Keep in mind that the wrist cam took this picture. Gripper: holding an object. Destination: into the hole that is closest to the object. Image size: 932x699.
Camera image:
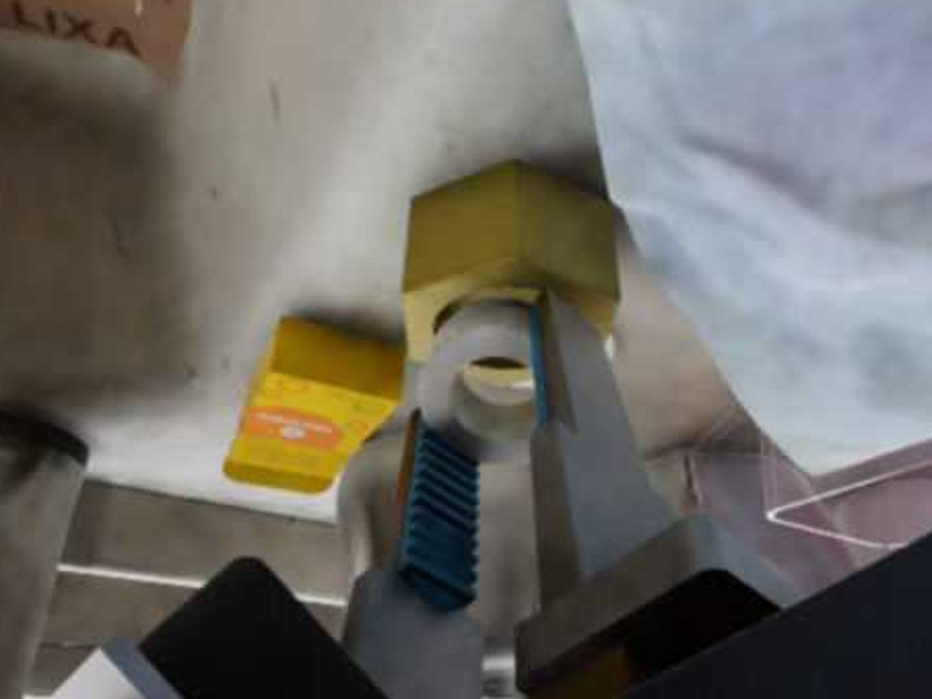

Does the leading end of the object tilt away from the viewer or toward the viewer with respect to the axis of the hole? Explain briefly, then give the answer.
If it were straight, the object would be seen about 60° from end-on
It's seen about 30° from end-on
Its rear end leans 60 - 30 = 30° toward the viewer, so its leading end points away from the viewer
Answer: away
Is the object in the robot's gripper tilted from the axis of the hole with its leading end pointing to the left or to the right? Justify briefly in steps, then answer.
Leading end at [504, 366]
10 mm back along its center line: [500, 387]
If it were straight, that would be at [504, 403]
The difference has a component of 4.1 px to the left
At about 4.3 px/mm, that's 4.1 / 4.3 = 1.0 mm
Its rear end leans asin(1.0 / 10) = 6° that way, so its leading end points to the right
Answer: right
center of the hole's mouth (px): [507, 332]
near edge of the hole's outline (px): [507, 287]
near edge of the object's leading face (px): [509, 297]
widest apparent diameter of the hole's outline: 150 px
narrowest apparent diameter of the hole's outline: 81 px
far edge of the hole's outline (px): [507, 369]
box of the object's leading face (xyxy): [431, 297, 581, 428]
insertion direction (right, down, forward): [0.02, -0.85, 0.53]
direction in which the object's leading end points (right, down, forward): [0.13, -0.45, 0.88]
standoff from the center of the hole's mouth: 9.7 mm
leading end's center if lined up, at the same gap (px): [507, 365]
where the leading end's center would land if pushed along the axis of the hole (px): [505, 332]
